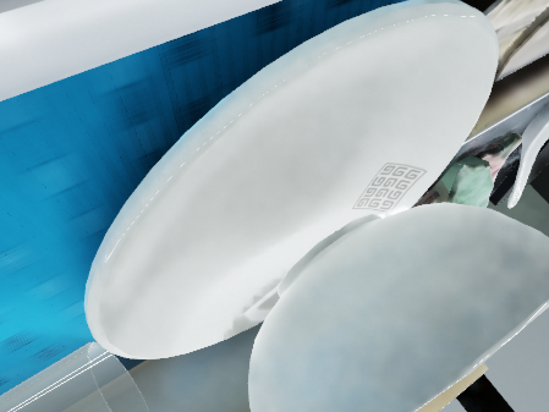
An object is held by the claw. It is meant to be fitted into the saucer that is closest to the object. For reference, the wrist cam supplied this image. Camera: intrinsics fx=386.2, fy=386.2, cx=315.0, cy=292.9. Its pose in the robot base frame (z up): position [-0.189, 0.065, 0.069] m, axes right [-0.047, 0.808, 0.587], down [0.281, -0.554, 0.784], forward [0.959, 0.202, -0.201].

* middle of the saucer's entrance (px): x=313, y=234
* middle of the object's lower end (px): x=328, y=256
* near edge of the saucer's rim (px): x=232, y=128
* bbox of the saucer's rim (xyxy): [105, 27, 486, 355]
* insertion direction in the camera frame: [-0.59, -0.78, 0.20]
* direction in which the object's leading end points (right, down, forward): [-0.59, -0.79, 0.19]
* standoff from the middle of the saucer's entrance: 10.6 mm
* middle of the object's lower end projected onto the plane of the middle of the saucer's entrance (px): x=311, y=234
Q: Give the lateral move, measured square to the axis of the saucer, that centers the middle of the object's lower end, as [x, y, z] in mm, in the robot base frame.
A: [1.1, 1.2, 0.0]
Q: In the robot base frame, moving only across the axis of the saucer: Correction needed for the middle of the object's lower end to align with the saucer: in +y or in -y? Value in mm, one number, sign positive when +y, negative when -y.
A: 1.2
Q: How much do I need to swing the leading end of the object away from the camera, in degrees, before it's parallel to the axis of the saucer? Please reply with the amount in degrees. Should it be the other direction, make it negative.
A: 1
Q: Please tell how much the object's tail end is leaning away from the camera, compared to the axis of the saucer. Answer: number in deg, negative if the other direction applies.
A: 1
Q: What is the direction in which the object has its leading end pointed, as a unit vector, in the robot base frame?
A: [-0.01, 0.00, -1.00]
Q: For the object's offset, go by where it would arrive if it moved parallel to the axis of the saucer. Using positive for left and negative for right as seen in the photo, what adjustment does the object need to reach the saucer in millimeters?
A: -0.8 mm
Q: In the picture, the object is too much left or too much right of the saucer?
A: Too much left
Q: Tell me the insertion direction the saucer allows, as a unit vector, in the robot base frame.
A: [0.00, 0.00, -1.00]
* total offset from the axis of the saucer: 1.6 mm
